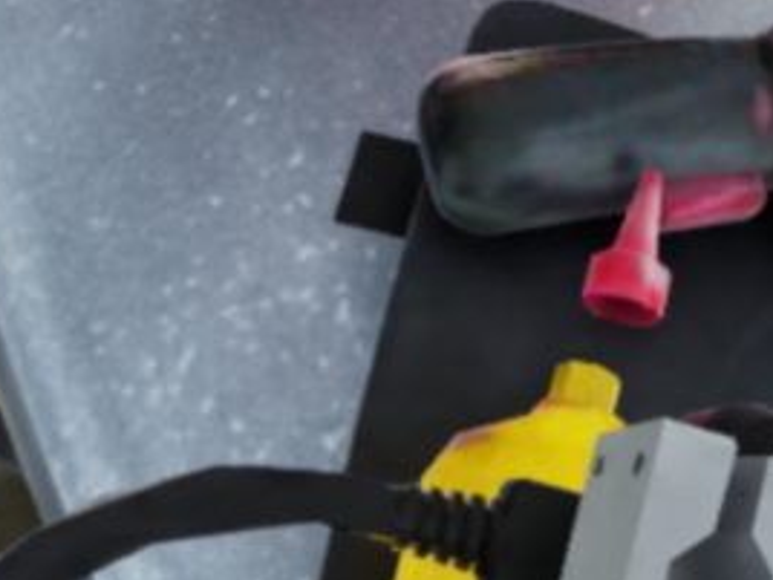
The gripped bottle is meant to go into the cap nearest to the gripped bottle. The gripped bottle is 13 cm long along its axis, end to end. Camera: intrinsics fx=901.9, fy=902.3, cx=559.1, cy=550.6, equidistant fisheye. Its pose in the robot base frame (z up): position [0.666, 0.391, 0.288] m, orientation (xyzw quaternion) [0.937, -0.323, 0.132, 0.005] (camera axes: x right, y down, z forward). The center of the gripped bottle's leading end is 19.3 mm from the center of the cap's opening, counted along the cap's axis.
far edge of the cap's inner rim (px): [618, 320]
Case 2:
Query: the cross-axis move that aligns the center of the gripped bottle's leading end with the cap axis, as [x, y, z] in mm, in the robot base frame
[2.8, -3.2, -3.3]
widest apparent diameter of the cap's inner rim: 70 px
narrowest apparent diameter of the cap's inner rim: 23 px
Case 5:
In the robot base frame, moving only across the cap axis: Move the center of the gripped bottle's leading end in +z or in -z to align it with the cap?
-z
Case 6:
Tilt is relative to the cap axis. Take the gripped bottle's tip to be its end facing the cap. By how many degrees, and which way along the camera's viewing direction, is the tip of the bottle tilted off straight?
8.4° away from the camera
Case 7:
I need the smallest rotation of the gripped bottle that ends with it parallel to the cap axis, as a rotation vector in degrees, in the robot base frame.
[5, -7, 1]
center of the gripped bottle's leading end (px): [588, 376]
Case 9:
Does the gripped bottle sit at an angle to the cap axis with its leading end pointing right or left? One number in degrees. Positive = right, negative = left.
-0.6
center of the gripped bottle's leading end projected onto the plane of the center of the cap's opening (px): [608, 300]
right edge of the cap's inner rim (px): [655, 318]
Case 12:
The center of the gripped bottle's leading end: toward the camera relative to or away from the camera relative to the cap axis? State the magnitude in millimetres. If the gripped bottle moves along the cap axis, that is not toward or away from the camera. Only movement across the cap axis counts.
toward, 4.1 mm
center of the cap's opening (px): [621, 309]
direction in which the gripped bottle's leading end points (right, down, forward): [0.24, -0.95, 0.20]
